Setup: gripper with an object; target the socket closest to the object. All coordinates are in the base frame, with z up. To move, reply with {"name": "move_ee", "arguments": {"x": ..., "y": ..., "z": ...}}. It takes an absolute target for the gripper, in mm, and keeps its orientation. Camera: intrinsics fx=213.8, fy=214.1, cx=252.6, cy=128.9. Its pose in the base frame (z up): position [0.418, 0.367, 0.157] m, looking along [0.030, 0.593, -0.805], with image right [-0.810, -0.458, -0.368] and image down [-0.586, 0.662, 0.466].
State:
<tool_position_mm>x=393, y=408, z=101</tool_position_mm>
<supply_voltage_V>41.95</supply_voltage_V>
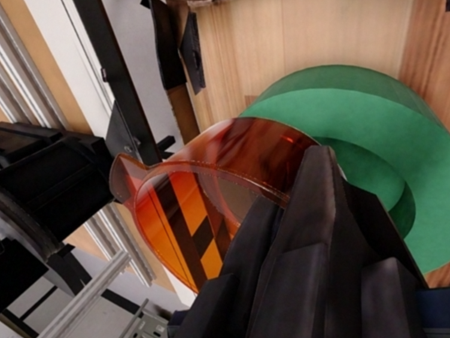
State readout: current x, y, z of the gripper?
x=393, y=408, z=101
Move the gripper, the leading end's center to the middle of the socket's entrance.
{"name": "move_ee", "arguments": {"x": 362, "y": 406, "z": 89}}
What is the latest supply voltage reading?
41.95 V
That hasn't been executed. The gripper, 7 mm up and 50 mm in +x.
{"name": "move_ee", "arguments": {"x": 443, "y": 408, "z": 108}}
